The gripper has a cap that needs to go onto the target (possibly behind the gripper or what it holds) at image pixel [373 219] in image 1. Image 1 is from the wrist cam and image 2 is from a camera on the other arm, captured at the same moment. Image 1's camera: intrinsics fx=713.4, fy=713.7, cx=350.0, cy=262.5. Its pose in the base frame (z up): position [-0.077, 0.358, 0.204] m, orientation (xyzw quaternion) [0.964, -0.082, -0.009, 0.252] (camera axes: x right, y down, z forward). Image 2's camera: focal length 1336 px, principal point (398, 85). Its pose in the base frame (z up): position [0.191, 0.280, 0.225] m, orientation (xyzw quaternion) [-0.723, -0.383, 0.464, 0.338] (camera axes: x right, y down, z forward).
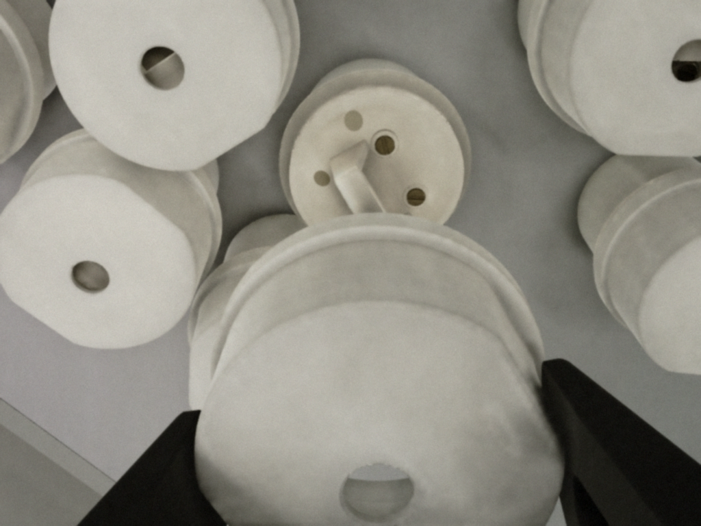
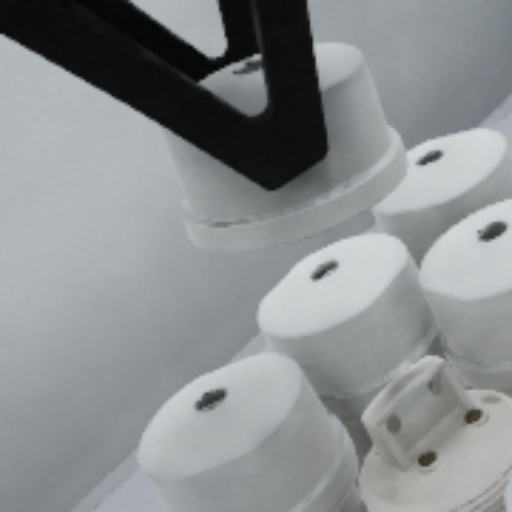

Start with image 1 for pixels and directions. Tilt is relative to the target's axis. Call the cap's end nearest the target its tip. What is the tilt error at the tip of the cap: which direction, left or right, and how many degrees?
Right, 2°
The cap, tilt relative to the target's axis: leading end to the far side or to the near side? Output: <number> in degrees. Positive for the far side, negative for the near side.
+8
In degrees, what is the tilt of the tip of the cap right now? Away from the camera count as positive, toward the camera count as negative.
+8°
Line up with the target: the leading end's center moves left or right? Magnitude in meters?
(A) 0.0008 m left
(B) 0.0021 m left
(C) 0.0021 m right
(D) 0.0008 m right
C
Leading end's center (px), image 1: (376, 364)
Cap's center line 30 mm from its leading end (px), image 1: (378, 489)
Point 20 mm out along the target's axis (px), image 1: (378, 263)
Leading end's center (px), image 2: (299, 196)
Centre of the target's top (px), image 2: (399, 382)
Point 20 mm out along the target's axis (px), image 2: (363, 314)
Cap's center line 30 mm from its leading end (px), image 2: (255, 71)
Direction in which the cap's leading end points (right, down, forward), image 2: [0.29, 0.91, 0.29]
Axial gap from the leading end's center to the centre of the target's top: 0.0521 m
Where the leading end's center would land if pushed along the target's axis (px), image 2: (397, 378)
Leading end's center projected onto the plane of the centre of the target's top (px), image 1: (363, 221)
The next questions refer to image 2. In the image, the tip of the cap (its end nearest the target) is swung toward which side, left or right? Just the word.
left
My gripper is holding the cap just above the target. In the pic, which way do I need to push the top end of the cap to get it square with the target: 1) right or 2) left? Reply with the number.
2
